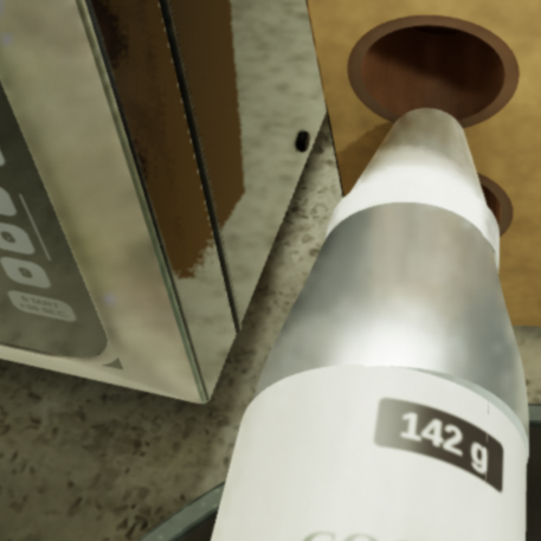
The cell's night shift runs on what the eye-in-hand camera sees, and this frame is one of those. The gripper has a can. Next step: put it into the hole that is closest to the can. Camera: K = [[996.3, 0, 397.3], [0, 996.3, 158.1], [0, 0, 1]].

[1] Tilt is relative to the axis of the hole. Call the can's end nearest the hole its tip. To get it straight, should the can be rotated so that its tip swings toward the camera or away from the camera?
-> Toward the camera
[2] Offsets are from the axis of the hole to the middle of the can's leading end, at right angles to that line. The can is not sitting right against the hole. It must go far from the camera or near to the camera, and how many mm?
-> Near to the camera, by 10 mm.
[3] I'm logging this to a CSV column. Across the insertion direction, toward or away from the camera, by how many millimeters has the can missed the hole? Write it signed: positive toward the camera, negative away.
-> -10
